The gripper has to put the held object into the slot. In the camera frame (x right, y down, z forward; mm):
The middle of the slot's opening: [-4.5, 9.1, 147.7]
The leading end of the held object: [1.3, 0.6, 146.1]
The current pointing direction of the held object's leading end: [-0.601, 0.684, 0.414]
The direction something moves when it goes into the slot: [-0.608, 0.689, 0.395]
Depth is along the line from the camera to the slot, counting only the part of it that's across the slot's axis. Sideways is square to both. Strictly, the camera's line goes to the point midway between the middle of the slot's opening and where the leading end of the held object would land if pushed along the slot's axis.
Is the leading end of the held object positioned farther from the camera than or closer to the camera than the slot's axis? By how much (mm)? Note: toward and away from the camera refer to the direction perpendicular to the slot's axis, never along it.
2.5 mm farther

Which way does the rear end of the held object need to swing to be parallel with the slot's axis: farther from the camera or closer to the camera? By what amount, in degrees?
1 degree farther

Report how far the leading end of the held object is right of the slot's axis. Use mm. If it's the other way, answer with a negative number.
-1.3
